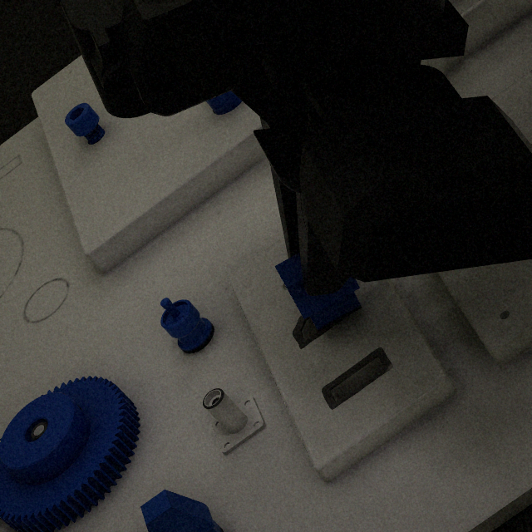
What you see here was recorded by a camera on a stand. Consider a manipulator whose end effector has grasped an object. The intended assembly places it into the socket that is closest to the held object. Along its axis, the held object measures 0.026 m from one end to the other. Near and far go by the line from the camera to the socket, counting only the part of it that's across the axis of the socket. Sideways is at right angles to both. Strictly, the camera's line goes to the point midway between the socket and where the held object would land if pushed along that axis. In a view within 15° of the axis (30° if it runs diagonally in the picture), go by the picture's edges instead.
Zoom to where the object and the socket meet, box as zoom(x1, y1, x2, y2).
zoom(270, 230, 410, 370)
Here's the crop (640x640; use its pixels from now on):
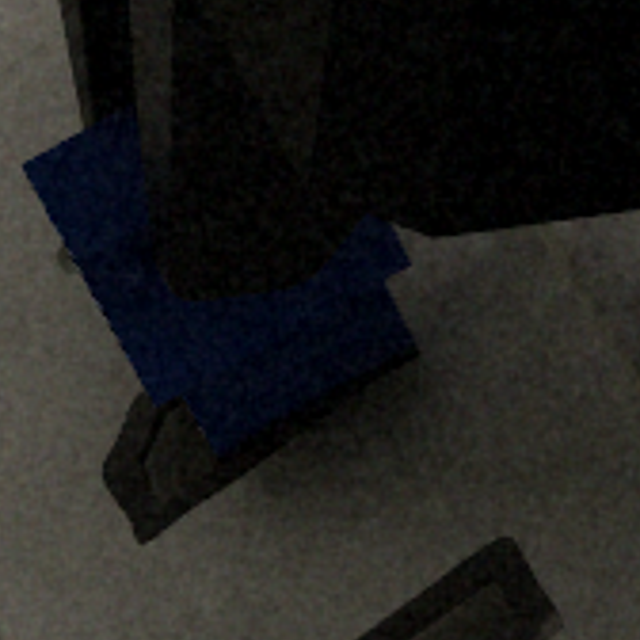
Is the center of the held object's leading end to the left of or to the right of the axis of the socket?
right
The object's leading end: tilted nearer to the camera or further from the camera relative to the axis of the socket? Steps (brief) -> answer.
If it were straight, the object would be seen about 53° from end-on
It's seen about 46° from end-on
Its tail end leans 53 - 46 = 7° nearer to the camera, so its leading end points further from the camera
Final answer: further
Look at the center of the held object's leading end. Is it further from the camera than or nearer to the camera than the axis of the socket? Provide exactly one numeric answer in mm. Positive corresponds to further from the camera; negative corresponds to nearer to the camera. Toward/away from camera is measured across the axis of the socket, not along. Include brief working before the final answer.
Leading end at [302, 377], socket at [241, 398]
Gap along the axis ≈ 3.1 mm
Pushed straight in, it lands at [323, 403]
Its miss has a component of 57.4 px nearer to the camera
Scale that way ≈ 8.17 px/mm
Offset = 57.4 / 8.17 = 7.0 mm
Final answer: -7.0
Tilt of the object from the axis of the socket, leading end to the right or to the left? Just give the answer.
left
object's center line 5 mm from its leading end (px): [279, 334]
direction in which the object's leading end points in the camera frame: [0.36, 0.65, 0.66]
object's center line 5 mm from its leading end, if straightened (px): [267, 335]
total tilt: 12 degrees
